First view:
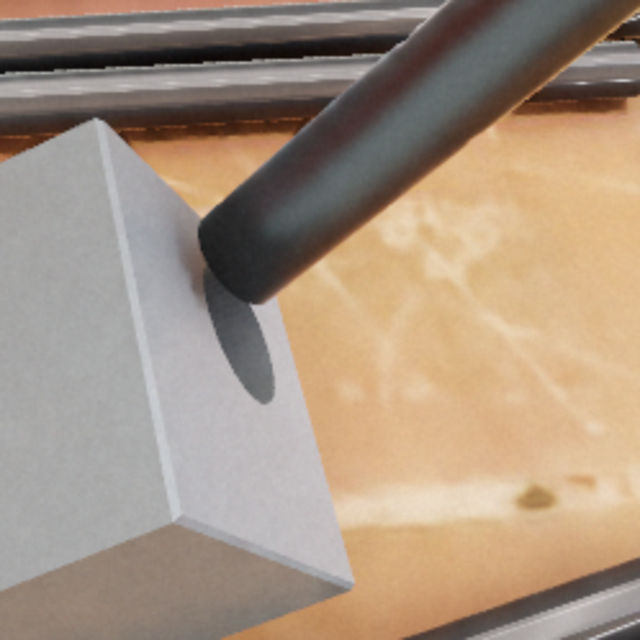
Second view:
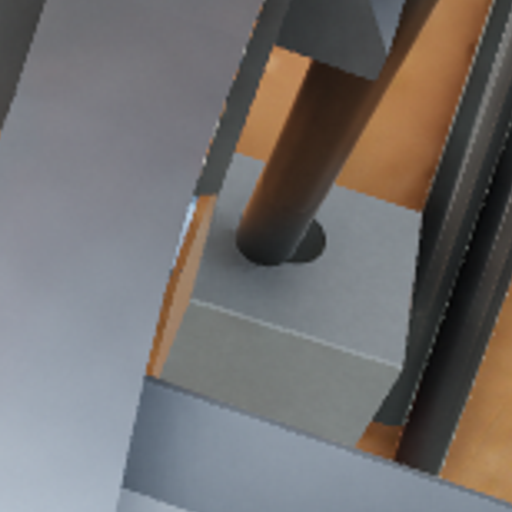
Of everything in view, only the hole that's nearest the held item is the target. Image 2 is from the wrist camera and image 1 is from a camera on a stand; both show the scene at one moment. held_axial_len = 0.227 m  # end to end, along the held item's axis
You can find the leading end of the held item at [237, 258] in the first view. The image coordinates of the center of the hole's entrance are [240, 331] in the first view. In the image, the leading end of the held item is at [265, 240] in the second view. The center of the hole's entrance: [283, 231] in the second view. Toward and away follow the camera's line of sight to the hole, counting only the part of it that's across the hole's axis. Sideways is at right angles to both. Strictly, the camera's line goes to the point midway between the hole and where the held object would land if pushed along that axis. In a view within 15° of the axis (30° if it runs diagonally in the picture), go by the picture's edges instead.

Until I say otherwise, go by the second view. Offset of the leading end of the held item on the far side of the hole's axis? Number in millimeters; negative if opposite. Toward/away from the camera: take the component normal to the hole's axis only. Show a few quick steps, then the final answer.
The second view: leading end at [265, 240], hole at [283, 231]
The first view: leading end at [237, 258], hole at [240, 331]
Let g be the gap along the axis, d the offset away from the second view's camera, and s the offset to the right in the second view
s ≈ -2.3 mm
In the second view it looks -2.9 mm out along the axis: 0.71 g + 0.71 d = -2.9
In the first view it looks 2.7 mm out along the axis: 0.96 g + 0.23 d - 0.18 s = 2.7
Solving: g = 4.4 mm, d = -8.5 mm
Final answer: -8.5

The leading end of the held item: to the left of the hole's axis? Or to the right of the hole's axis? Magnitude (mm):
2.3 mm left

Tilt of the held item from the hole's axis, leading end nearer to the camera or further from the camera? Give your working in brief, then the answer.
If it were straight, the held item would be seen about 44° from end-on
It's seen about 23° from end-on
Its tail end leans 44 - 23 = 21° nearer to the camera, so its leading end points further from the camera
Final answer: Further
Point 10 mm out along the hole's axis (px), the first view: [322, 296]
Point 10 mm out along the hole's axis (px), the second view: [298, 196]
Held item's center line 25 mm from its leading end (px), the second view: [290, 189]
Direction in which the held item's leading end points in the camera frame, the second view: [-0.10, 0.30, 0.95]
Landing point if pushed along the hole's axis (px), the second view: [258, 255]
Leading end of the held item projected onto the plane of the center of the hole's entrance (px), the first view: [199, 274]

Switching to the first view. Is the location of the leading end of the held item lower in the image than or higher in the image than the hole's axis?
Higher

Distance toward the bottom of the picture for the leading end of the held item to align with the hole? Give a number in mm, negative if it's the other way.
7.3
